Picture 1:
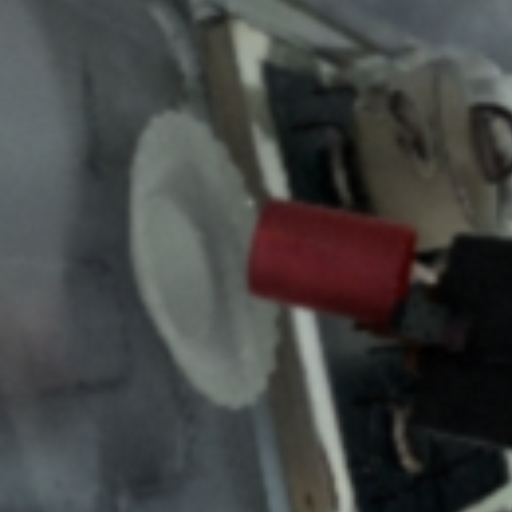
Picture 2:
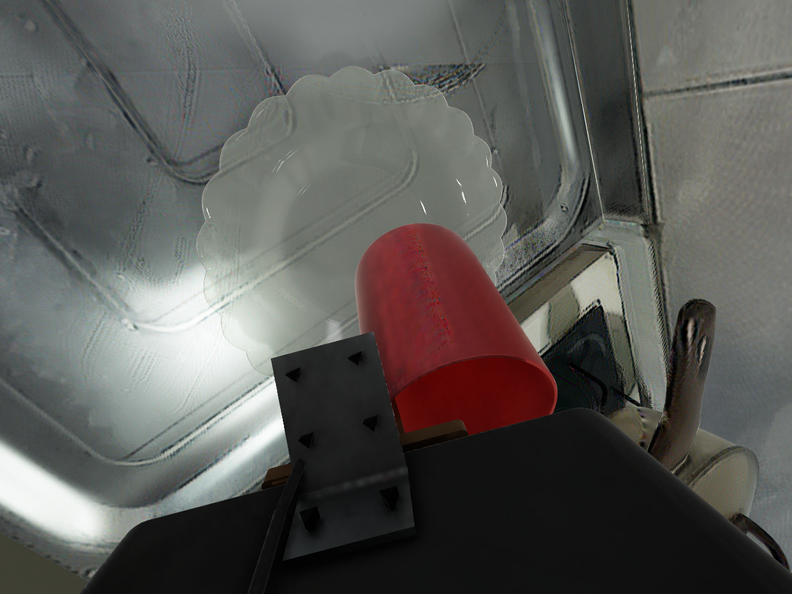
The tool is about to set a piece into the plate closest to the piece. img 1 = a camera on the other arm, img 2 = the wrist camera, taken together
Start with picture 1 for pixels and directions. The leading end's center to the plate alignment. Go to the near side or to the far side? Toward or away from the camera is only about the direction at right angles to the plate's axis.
near side
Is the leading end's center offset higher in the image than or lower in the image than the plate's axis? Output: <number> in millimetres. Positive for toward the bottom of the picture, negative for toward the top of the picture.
-1.2
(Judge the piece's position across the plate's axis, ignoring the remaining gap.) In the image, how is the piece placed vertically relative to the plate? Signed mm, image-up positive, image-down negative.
+1.2 mm
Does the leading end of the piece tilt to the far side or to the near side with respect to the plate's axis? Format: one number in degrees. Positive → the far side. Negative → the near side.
-8
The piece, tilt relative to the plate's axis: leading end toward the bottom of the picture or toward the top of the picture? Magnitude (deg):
24° up
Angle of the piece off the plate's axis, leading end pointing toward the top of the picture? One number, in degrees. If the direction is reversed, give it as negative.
24
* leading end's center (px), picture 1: x=261, y=246
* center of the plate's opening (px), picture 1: x=212, y=259
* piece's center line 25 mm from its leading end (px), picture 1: x=295, y=253
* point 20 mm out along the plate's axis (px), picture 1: x=237, y=254
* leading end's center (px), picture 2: x=415, y=275
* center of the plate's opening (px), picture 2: x=379, y=251
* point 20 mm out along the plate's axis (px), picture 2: x=393, y=257
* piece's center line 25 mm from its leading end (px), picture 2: x=424, y=300
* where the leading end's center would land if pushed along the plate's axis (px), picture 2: x=390, y=264
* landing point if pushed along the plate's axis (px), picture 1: x=218, y=256
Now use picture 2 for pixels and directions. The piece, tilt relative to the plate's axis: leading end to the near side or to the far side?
far side
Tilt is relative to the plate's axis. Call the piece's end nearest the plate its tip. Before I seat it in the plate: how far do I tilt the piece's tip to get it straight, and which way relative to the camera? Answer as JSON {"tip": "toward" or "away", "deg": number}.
{"tip": "toward", "deg": 6}
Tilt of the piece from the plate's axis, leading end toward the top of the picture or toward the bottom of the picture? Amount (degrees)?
25° up
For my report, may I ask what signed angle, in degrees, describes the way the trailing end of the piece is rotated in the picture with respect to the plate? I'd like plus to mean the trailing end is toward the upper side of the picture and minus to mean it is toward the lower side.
-25°
